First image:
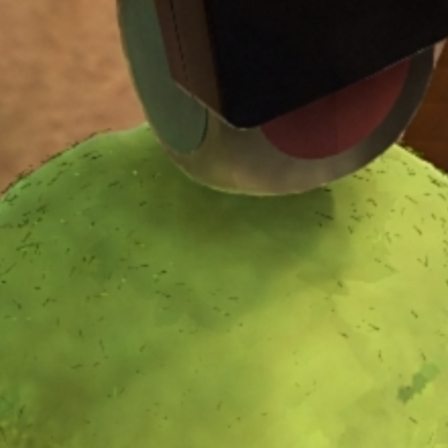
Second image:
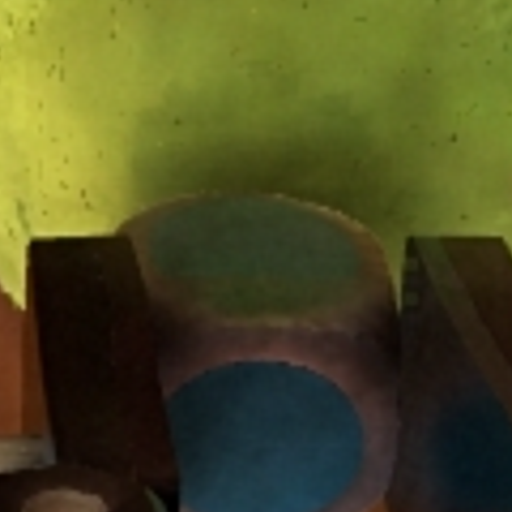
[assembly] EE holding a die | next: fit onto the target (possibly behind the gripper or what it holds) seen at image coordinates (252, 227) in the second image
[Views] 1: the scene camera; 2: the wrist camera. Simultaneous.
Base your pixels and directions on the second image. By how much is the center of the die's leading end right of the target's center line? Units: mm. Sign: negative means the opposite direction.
-0.9

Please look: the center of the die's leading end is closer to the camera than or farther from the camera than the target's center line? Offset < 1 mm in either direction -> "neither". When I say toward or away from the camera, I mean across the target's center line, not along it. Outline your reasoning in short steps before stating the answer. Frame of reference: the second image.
The second image: leading end at (232, 292), target at (252, 227)
The first image: leading end at (275, 127), target at (243, 192)
Let g be the gap along the axis, d the offset away from the second image's camera, and s the offset to the right in the second image
s ≈ -0.9 mm
In the second image it looks 5.1 mm out along the axis: 0.5 g + 0.87 d = 5.1
In the first image it looks 5.0 mm out along the axis: 0.75 g + 0.31 d + 0.58 s = 5.0
Solving: g = 6.5 mm, d = 2.1 mm
So: Farther

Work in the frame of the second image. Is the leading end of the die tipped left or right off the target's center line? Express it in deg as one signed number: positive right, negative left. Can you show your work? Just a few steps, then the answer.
Leading end at (232, 292)
10 mm back along its center line: (249, 359)
If it were straight, that would be at (223, 363)
The difference has a component of 25.5 px right
At about 13.69 px/mm, that's 25.5 / 13.69 = 1.9 mm
Its tail end leans asin(1.9 / 10) = 11° that way, so its leading end points left
So: -11

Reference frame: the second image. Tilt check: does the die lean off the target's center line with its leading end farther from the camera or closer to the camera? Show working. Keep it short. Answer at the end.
Leading end at (232, 292)
10 mm back along its center line: (249, 359)
If it were straight, that would be at (223, 363)
The difference has a component of 5.3 px closer to the camera
At about 11.43 px/mm, that's 5.3 / 11.43 = 0.5 mm
Its tail end leans asin(0.5 / 10) = 3° that way, so its leading end points farther from the camera
So: Farther

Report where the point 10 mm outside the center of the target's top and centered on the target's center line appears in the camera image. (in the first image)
(247, 93)

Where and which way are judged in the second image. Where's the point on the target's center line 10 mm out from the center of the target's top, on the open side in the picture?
(244, 293)

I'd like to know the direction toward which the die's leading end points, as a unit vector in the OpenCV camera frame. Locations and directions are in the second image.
[0.00, -0.50, 0.87]

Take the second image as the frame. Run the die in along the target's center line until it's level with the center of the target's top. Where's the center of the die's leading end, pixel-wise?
(237, 249)

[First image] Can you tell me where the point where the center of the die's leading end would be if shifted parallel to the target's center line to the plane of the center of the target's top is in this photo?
(271, 191)
